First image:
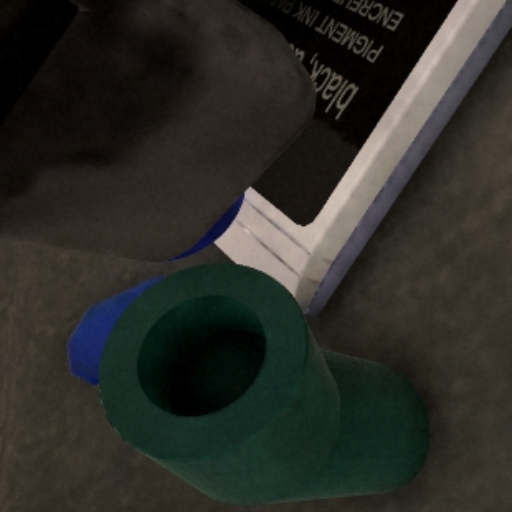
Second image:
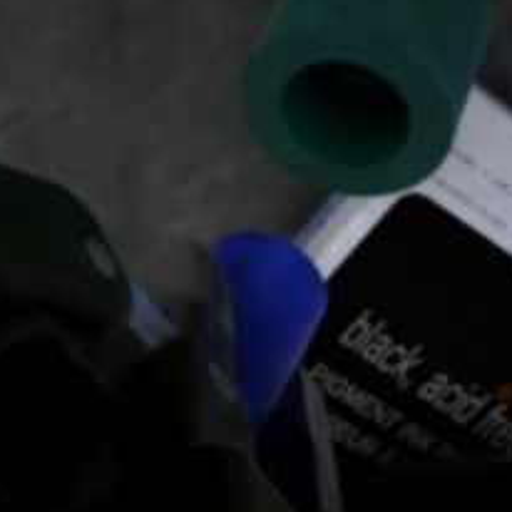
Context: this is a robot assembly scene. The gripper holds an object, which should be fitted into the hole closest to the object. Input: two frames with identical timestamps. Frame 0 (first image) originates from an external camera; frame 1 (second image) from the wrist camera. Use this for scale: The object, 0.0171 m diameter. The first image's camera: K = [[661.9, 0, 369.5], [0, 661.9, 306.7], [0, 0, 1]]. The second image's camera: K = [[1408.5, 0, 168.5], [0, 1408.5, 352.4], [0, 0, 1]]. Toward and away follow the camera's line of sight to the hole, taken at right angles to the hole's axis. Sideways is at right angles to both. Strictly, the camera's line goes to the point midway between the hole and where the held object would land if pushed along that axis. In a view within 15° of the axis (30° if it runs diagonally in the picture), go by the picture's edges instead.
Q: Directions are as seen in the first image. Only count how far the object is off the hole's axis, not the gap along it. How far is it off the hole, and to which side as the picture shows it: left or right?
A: 8.2 mm to the right

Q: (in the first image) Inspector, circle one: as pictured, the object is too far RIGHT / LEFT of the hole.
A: Right

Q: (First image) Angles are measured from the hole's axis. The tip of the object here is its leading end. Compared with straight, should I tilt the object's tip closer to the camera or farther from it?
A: Closer to the camera.

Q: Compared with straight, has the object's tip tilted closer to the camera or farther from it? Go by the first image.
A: Farther from the camera.

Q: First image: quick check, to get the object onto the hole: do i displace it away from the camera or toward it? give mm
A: toward the camera, 3.0 mm

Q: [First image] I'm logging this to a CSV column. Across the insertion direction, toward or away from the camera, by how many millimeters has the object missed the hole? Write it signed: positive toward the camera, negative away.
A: -3.0
